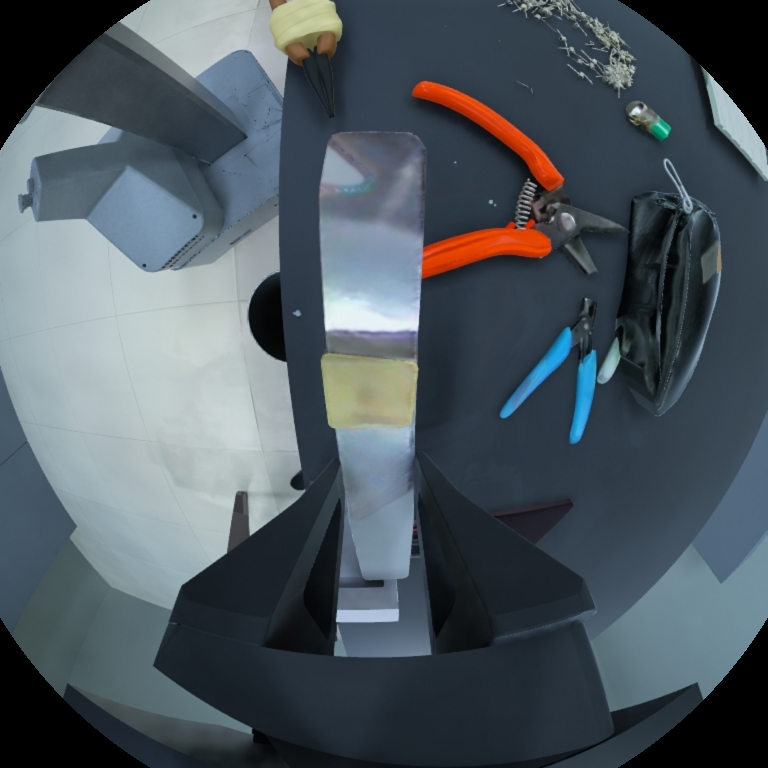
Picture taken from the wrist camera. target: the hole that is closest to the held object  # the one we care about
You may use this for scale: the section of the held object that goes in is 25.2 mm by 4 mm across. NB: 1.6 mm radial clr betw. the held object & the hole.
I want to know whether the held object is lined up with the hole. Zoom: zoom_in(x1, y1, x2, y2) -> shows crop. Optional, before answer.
zoom_in(320, 440, 490, 610)
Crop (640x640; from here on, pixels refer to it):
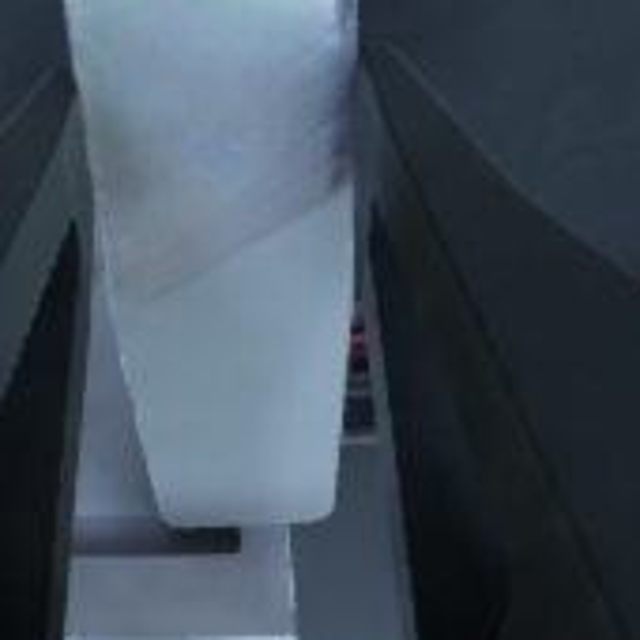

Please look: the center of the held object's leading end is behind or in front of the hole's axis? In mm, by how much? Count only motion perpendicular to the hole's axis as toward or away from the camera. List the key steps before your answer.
Leading end at (243, 516), hole at (143, 535)
Gap along the axis ≈ 2.1 mm
Pushed straight in, it lands at (243, 523)
Its miss has a component of 4.2 px away from the viewer
Scale that way ≈ 5.56 px/mm
Offset = 4.2 / 5.56 = 0.8 mm
Answer: 0.8 mm behind

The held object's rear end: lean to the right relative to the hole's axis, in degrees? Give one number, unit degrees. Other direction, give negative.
-1

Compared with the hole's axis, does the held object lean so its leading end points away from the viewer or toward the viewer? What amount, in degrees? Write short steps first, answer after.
If it were straight, the held object would be seen about 30° from end-on
It's seen about 27° from end-on
Its rear end leans 30 - 27 = 3° toward the viewer, so its leading end points away from the viewer
Answer: 3 deg away

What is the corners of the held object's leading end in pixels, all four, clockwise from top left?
(167, 506), (319, 502), (320, 525), (167, 529)

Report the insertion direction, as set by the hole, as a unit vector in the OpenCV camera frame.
[0.02, 0.91, 0.42]

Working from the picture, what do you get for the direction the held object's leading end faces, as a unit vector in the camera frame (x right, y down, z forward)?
[0.02, 0.89, 0.46]
